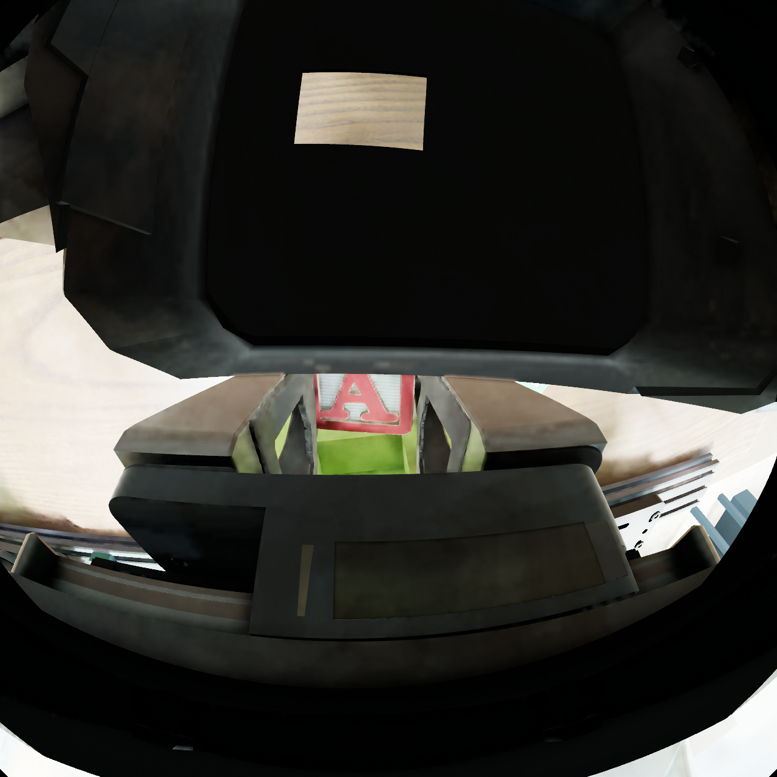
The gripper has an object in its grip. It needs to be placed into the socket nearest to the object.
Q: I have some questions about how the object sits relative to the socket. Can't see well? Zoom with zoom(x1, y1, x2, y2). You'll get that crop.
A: zoom(240, 300, 460, 520)
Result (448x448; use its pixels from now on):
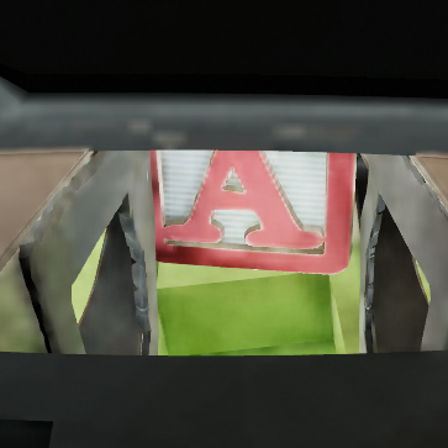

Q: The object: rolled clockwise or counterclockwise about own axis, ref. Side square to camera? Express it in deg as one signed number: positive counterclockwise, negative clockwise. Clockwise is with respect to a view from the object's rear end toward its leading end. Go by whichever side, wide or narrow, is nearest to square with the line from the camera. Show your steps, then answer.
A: Across its leading end, its midline runs from (170, 209) to (350, 220)
Square to the camera, that would run from (168, 216) to (350, 213)
So it's rolled about 8° clockwise
=> -8

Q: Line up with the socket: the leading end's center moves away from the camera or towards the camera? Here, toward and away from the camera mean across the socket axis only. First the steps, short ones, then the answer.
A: Leading end at (259, 214), socket at (243, 339)
Gap along the axis ≈ 23.9 mm
Pushed straight in, it lands at (274, 329)
Its miss has a component of 5.2 px away from the camera
Scale that way ≈ 3.68 px/mm
Offset = 5.2 / 3.68 = 1.4 mm
=> towards

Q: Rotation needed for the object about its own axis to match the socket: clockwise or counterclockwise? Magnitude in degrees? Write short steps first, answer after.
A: Across its leading end, its midline runs from (170, 209) to (350, 220)
Matched to the socket, that would run from (168, 217) to (349, 211)
So it's rolled about 10° clockwise
=> counterclockwise, 10°

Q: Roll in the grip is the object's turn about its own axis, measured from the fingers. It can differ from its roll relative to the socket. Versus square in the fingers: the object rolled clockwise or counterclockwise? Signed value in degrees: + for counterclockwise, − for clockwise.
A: -8

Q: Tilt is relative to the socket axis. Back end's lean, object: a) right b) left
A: a

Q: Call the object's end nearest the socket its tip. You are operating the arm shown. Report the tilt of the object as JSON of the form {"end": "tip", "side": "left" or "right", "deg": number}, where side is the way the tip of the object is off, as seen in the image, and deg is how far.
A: {"end": "tip", "side": "left", "deg": 5}

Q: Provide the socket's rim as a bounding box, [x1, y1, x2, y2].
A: [138, 269, 355, 420]

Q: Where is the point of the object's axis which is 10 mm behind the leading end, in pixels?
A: (258, 158)

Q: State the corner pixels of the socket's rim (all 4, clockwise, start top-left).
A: (153, 289), (329, 269), (355, 398), (138, 420)

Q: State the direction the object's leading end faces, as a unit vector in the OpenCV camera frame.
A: [-0.01, 0.87, 0.49]

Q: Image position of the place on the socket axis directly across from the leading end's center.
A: (224, 224)
